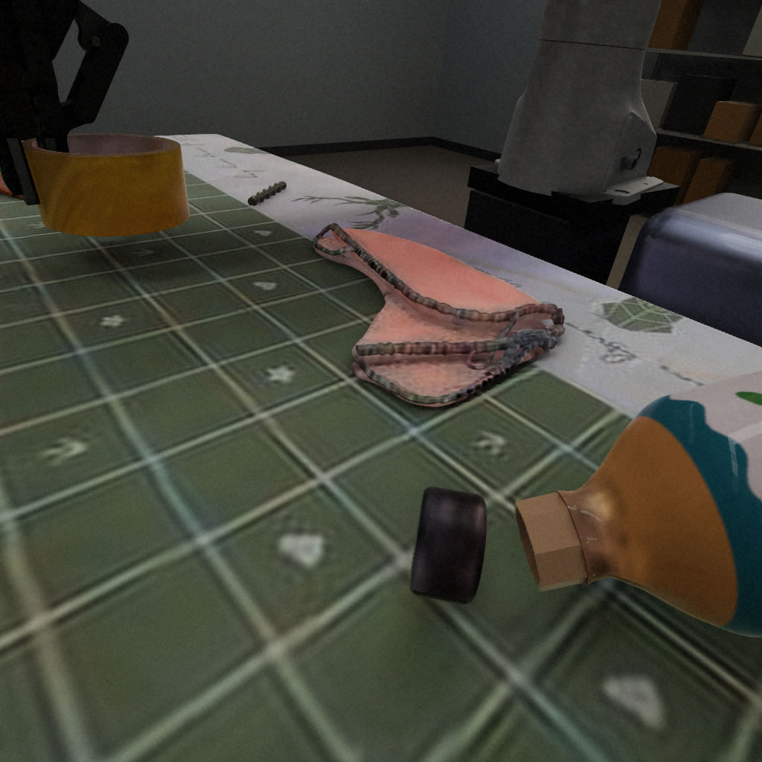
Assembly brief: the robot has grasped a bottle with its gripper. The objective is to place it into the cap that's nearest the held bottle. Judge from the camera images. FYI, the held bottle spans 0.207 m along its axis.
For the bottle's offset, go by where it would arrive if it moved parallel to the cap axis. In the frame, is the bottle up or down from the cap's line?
It's up from the line in the frame.
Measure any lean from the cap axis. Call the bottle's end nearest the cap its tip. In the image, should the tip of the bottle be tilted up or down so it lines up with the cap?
up
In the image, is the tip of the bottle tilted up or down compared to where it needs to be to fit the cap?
down
